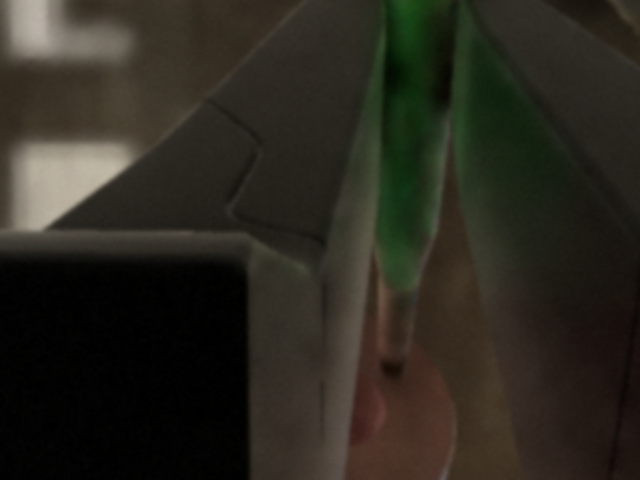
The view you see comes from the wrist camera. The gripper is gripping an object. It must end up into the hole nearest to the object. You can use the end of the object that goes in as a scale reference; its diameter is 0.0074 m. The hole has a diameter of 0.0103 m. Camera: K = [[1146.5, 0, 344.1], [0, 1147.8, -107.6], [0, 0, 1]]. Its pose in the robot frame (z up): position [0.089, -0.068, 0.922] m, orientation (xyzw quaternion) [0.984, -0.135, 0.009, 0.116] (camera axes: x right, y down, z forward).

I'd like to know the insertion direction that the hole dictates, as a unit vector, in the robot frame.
[-0.38, -0.88, -0.28]

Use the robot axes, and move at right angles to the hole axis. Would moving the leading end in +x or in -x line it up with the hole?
-x

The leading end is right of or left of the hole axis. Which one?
right

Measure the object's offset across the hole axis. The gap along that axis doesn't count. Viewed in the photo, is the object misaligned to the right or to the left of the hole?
Right

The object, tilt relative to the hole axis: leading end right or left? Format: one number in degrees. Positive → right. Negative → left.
7

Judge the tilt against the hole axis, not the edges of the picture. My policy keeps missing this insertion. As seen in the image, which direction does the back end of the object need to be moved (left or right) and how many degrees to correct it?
Right, 7 degrees

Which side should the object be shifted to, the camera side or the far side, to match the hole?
The camera side, 5.4 mm.

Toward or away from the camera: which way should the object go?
Toward the camera

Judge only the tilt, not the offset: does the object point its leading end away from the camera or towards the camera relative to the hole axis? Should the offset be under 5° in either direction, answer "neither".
neither

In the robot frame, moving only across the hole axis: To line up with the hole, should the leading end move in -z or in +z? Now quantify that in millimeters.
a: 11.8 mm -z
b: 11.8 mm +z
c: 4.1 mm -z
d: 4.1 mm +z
d

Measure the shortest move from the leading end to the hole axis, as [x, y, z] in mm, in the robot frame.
[-5.9, 1.3, 4.1]
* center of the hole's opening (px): [339, 404]
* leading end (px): [392, 369]
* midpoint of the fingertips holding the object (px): [402, 20]
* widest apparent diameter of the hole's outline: 94 px
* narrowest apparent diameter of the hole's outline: 80 px
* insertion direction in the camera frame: [-0.15, 0.87, 0.48]
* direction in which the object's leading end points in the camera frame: [-0.03, 0.87, 0.49]
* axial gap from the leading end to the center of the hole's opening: 1.2 mm
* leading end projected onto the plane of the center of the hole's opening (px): [390, 376]
